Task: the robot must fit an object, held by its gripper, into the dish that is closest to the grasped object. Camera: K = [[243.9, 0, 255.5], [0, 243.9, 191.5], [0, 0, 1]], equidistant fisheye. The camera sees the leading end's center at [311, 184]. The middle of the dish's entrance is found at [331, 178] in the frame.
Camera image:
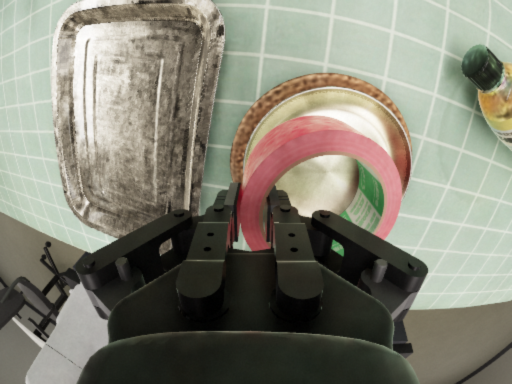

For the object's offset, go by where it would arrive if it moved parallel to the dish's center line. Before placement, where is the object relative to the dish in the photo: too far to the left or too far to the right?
It's too far to the left.
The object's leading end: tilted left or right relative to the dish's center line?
left
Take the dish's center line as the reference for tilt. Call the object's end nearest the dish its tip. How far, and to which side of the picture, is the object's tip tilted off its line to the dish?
9° to the left
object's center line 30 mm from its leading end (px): [321, 205]
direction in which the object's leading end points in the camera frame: [0.00, -0.46, 0.89]
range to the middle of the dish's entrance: 19.2 cm
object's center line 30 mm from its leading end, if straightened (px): [314, 206]
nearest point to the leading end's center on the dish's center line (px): [333, 184]
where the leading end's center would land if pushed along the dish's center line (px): [311, 178]
